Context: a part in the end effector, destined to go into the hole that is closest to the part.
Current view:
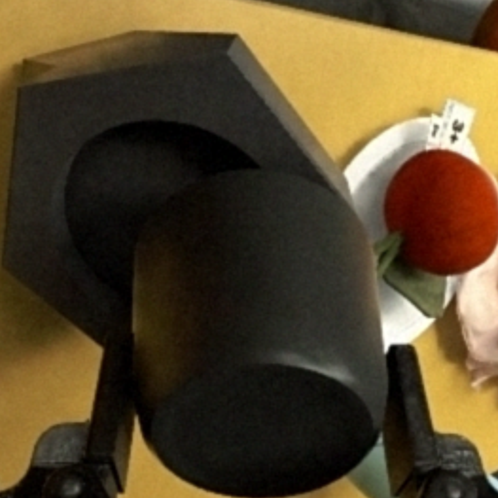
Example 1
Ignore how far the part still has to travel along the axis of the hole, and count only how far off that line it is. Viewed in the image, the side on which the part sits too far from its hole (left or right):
Right

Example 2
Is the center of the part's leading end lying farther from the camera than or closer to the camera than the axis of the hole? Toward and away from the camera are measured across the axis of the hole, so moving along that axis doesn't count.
farther

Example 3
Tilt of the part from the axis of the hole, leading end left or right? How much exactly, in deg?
left, 4.9°

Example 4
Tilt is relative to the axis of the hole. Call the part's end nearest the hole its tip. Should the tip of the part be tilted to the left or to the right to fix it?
The tip should be tilted to the right.

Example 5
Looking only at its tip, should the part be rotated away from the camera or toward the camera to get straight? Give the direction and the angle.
Away from the camera, 5.5°

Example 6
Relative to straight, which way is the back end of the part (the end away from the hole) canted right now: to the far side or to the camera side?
Far side
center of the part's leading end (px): (256, 277)
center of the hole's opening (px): (172, 242)
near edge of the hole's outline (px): (194, 121)
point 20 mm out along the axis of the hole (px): (162, 269)
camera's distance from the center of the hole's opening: 19.5 cm
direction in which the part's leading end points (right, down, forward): [-0.05, -0.67, 0.74]
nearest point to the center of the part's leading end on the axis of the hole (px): (168, 252)
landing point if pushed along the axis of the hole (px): (257, 266)
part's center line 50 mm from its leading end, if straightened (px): (248, 369)
